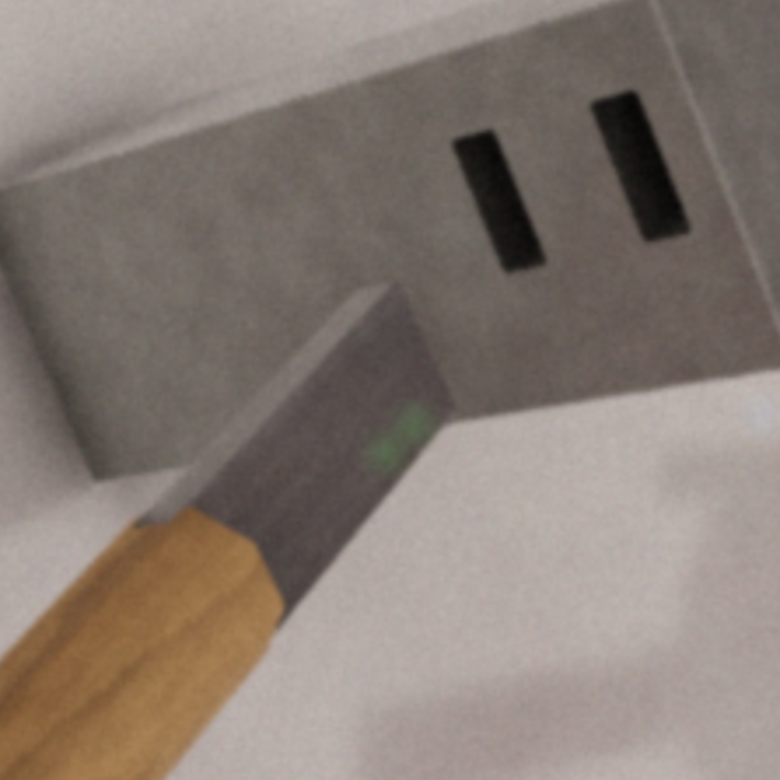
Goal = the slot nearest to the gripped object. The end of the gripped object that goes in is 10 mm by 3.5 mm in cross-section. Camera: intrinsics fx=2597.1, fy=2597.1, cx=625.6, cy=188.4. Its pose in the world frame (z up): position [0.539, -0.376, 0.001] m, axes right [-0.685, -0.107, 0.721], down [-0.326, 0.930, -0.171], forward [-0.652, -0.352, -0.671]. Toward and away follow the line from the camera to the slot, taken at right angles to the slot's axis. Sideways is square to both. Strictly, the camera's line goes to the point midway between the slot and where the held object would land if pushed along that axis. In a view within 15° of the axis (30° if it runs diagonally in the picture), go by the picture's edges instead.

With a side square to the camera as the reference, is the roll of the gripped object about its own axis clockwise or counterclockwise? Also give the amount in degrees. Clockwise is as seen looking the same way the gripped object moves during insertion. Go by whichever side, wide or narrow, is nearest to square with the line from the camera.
Clockwise, 30°
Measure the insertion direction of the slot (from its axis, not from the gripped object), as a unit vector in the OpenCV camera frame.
[0.59, -0.36, 0.72]
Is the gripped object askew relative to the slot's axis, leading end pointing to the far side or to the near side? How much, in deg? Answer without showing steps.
Far side, 12°
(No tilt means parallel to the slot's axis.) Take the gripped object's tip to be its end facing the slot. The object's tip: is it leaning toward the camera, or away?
away
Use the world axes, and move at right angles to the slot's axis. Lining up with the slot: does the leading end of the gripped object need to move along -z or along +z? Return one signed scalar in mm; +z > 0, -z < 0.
-0.8
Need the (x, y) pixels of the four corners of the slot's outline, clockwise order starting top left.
[588, 102], [636, 89], [692, 232], [644, 243]
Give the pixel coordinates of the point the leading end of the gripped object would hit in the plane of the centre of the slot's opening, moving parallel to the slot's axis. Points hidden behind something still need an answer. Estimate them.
[659, 194]
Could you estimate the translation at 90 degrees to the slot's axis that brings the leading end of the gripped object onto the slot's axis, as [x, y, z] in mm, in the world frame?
[1.5, -1.8, -0.8]
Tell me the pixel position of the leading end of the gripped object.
[408, 349]
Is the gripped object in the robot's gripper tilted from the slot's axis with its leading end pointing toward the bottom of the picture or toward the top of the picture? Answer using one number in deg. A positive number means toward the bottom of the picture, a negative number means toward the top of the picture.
-11
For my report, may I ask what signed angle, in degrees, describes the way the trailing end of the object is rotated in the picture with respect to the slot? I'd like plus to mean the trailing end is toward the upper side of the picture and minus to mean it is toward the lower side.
-11°
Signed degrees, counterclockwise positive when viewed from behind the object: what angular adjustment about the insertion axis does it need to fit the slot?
+4
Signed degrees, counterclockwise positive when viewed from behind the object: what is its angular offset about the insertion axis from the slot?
-4
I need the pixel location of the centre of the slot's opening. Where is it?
[640, 167]
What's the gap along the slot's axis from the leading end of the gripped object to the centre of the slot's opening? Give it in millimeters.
28.5 mm
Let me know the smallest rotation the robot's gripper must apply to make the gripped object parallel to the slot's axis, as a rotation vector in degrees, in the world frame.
[-9, 11, -8]
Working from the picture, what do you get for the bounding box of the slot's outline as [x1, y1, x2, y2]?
[588, 89, 692, 243]
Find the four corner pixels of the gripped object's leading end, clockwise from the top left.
[356, 288], [399, 278], [460, 410], [416, 419]
